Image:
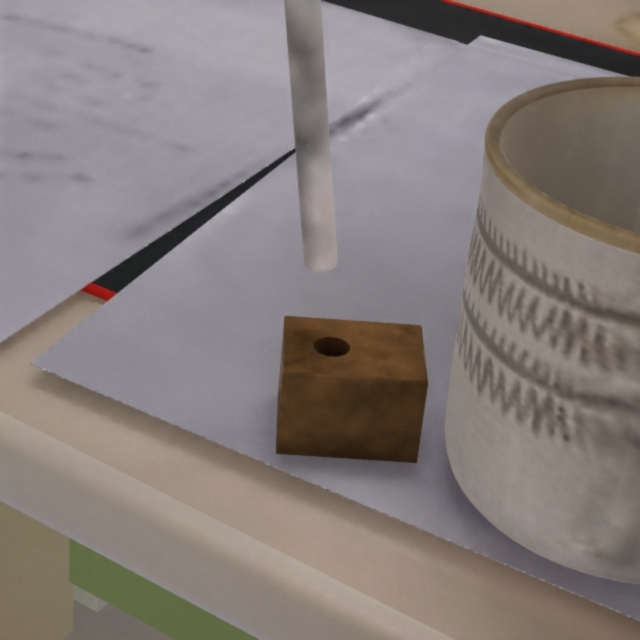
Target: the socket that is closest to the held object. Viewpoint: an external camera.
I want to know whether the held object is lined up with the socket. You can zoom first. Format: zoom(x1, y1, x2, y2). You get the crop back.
zoom(170, 100, 470, 400)
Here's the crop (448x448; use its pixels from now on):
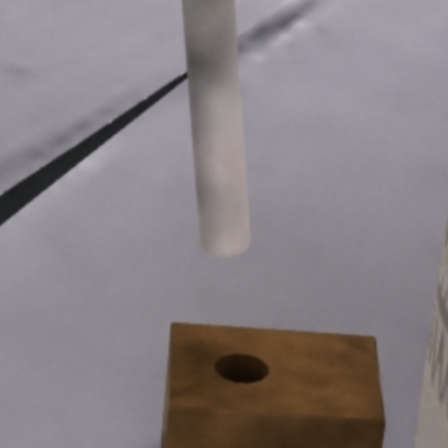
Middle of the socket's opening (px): (241, 368)
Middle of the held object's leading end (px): (225, 249)
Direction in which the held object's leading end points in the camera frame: [0.06, 0.88, 0.47]
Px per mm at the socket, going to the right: 6.4
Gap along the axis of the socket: 16.5 mm
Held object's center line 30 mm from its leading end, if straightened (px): (242, 73)
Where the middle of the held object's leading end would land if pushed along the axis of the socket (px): (216, 339)
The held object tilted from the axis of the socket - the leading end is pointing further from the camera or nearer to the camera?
Nearer
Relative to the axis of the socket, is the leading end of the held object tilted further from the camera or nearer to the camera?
Nearer
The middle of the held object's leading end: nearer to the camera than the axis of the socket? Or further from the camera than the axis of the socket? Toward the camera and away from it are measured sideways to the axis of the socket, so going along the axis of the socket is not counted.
Further
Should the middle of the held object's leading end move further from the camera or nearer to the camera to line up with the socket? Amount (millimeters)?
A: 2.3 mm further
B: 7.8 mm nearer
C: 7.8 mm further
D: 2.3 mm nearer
B
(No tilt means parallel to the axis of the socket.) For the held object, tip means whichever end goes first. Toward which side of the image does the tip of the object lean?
Right
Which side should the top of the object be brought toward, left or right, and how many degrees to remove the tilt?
Right, 9°
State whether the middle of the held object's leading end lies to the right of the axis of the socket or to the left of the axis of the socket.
Left
